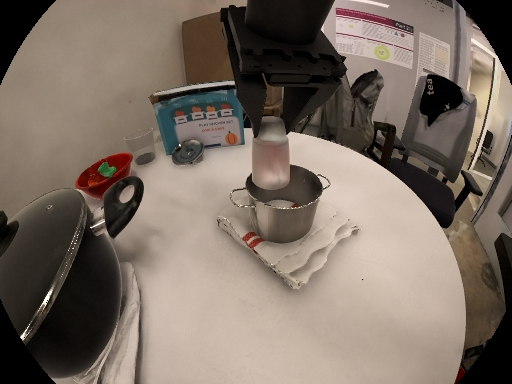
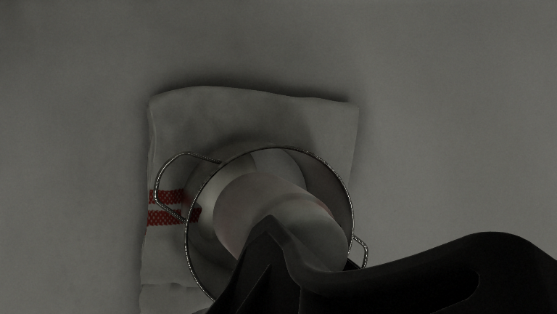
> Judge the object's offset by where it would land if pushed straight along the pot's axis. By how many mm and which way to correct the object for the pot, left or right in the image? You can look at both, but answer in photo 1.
16.5 mm right
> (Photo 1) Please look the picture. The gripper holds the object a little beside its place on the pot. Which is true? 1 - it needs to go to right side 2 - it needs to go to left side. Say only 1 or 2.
1
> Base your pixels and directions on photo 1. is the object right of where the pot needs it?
no
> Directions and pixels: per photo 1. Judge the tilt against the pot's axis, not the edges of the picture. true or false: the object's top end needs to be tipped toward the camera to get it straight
false
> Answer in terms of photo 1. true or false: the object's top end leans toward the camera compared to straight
true
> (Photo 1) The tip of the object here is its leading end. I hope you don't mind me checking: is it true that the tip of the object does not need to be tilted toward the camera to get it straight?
No
